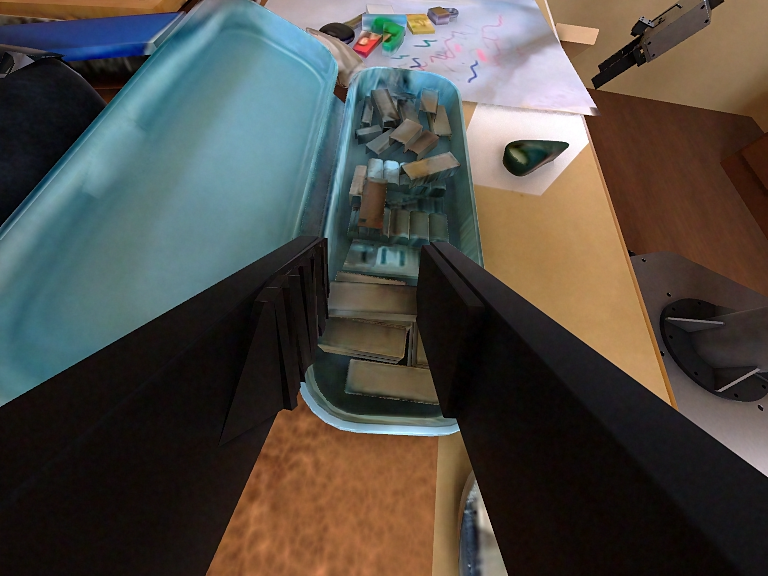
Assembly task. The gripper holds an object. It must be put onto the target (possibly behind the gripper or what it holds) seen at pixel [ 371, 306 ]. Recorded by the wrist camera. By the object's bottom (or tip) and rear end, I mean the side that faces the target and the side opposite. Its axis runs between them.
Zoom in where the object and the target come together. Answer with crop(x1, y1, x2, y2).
crop(270, 220, 460, 410)
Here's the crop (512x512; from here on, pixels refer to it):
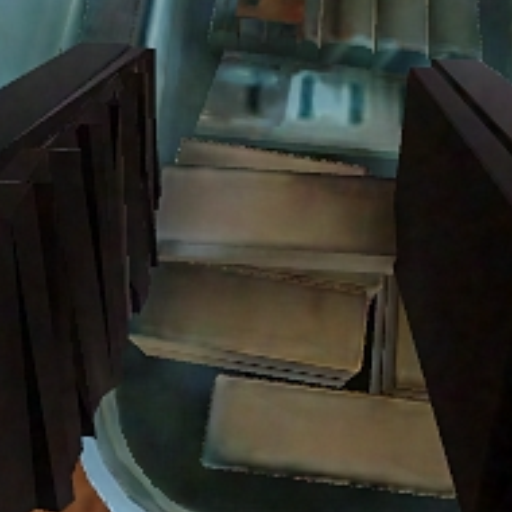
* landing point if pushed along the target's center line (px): [277, 230]
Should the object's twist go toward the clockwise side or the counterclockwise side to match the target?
clockwise
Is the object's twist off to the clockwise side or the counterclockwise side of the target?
counterclockwise
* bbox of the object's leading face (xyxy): [156, 184, 392, 274]
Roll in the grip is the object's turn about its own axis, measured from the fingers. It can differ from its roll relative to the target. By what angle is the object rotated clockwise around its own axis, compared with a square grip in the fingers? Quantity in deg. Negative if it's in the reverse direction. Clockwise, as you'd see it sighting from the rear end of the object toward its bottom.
+2
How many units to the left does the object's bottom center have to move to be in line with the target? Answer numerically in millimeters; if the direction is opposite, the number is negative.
+0.4
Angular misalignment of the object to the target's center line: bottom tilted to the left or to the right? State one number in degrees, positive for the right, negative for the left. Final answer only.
+1
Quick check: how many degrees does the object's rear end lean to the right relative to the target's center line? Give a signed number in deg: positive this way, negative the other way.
-1
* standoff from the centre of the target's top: 1.3 mm
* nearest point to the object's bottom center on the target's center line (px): [274, 230]
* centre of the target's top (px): [274, 233]
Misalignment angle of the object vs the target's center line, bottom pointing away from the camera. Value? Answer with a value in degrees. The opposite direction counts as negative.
-5
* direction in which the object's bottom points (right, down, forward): [-0.06, 0.48, 0.87]
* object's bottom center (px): [278, 227]
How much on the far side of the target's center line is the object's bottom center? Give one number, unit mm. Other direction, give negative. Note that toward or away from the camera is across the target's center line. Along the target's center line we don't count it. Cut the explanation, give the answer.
+0.4
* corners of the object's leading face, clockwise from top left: [169, 184], [390, 198], [392, 274], [156, 259]
